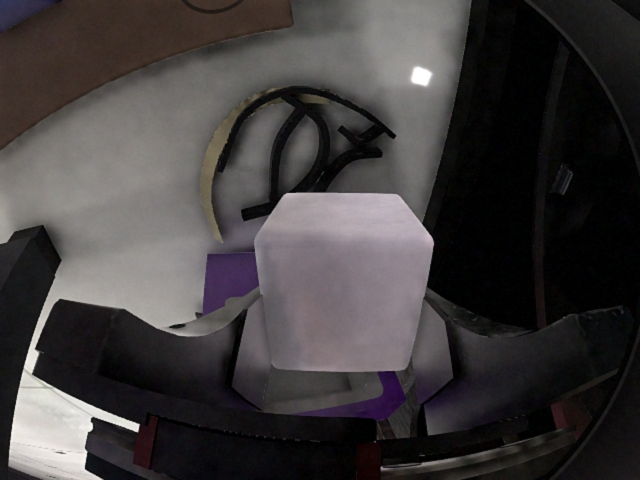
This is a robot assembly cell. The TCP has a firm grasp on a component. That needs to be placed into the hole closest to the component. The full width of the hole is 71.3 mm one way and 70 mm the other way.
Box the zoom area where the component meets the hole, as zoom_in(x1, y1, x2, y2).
zoom_in(180, 130, 530, 480)
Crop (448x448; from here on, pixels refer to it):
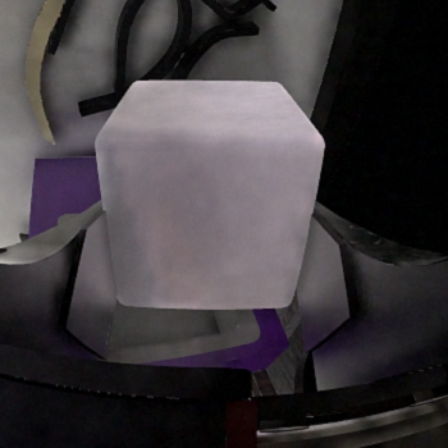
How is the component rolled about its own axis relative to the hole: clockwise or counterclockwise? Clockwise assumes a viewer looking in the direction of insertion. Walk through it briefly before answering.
Across its leading end, its midline runs from [132, 255] to [277, 256]
Matched to the hole, that would run from [131, 269] to [270, 243]
So it's rolled about 17° clockwise
Answer: Clockwise
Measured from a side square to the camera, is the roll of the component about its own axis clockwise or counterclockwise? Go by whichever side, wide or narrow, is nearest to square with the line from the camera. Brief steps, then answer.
Across its leading end, its midline runs from [132, 255] to [277, 256]
Square to the camera, that would run from [132, 253] to [277, 258]
So it's rolled about 2° counterclockwise
Answer: Counterclockwise
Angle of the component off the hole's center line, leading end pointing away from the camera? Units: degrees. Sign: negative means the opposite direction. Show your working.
If it were straight, the component would be seen about 36° from end-on
It's seen about 49° from end-on
Its back end leans 49 - 36 = 13° away from the camera, so its leading end points towards the camera
Answer: -13
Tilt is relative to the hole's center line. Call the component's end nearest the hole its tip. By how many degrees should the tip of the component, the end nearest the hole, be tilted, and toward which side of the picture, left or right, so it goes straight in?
11° to the left
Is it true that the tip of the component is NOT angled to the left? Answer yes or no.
yes
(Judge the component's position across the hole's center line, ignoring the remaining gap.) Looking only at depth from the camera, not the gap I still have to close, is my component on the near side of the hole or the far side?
It's on the far side.
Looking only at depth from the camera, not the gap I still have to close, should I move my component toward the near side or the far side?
Toward the near side.
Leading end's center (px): [204, 257]
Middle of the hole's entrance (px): [150, 276]
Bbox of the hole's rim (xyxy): [72, 215, 242, 351]
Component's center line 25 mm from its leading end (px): [206, 212]
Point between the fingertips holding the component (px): [207, 189]
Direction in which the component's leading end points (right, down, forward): [0.01, 0.92, 0.39]
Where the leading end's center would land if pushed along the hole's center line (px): [199, 274]
